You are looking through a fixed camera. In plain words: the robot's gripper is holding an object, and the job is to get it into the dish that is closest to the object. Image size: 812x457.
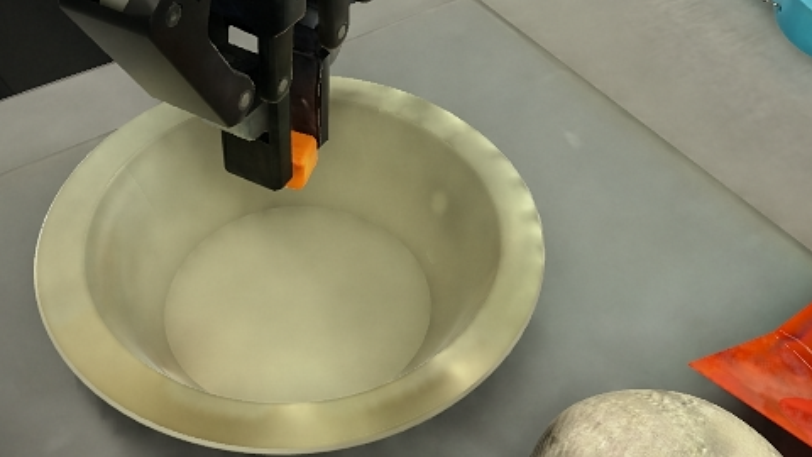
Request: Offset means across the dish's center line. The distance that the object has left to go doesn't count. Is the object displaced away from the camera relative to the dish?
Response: Yes

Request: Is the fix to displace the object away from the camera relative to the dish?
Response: No

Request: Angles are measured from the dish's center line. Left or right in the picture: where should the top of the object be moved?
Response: Right

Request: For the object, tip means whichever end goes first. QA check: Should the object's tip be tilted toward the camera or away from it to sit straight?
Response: The tip should be tilted 4° away from the camera.

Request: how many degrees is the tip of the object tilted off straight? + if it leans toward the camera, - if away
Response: +4°

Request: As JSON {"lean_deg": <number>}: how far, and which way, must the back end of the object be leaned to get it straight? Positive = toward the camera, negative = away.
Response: {"lean_deg": 4}

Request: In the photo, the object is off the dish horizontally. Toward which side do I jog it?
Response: The right side

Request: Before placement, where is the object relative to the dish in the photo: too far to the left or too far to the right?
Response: It's too far to the left.

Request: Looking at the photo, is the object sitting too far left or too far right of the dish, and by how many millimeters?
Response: Too far left, 4.0 mm
